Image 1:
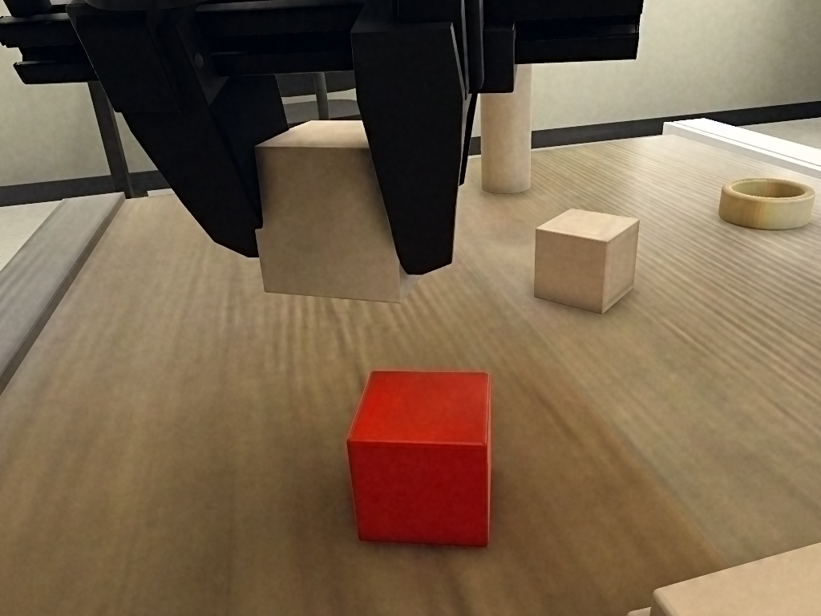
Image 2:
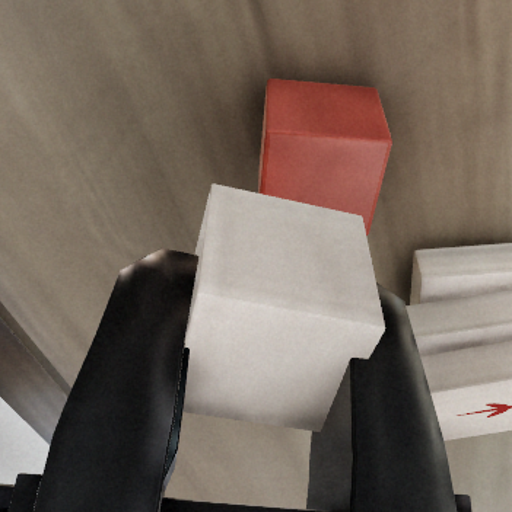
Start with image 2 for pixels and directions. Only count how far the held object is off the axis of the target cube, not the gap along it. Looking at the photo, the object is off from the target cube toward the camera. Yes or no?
Yes
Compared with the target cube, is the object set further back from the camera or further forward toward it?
Further forward
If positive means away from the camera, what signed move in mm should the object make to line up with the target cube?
+5.3 mm
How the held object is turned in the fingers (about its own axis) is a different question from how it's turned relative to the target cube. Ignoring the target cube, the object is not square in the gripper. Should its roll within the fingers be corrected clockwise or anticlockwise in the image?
Anticlockwise
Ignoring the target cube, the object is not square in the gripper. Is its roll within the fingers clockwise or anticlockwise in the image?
Clockwise
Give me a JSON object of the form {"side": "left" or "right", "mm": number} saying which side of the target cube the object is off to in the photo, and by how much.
{"side": "left", "mm": 11.9}
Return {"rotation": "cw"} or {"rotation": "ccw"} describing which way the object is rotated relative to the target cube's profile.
{"rotation": "cw"}
